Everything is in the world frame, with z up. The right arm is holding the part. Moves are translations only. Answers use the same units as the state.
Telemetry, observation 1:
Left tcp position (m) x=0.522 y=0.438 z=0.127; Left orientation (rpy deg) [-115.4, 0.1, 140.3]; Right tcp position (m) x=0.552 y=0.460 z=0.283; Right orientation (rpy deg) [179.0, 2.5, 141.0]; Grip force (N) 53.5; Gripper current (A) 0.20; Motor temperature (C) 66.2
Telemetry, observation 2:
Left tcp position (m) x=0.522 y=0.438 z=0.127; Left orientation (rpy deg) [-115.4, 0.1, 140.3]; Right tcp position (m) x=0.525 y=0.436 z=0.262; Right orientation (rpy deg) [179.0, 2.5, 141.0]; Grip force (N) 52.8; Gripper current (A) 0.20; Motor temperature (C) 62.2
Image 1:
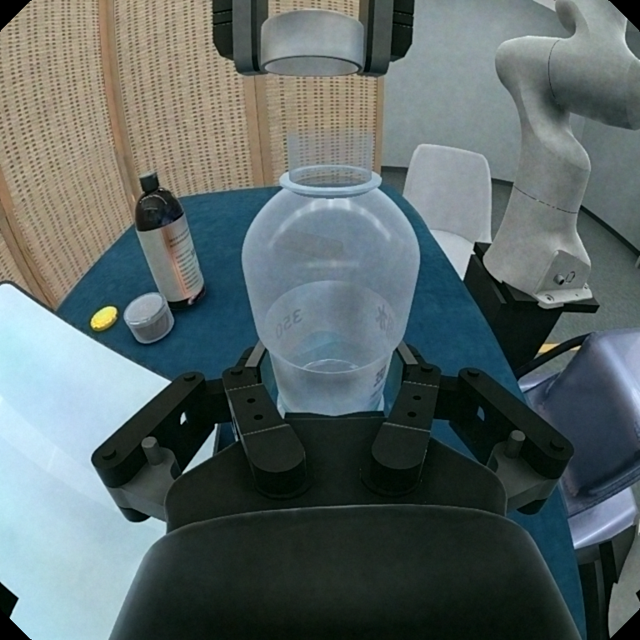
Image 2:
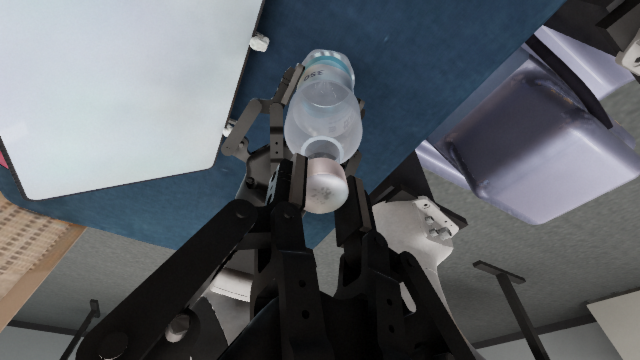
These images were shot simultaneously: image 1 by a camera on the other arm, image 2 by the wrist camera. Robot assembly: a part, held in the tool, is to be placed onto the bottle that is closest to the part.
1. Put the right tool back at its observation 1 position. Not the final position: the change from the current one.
x=0.027 y=0.024 z=0.021
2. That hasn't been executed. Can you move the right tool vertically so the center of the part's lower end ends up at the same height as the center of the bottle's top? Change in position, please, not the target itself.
x=0.000 y=0.000 z=-0.034
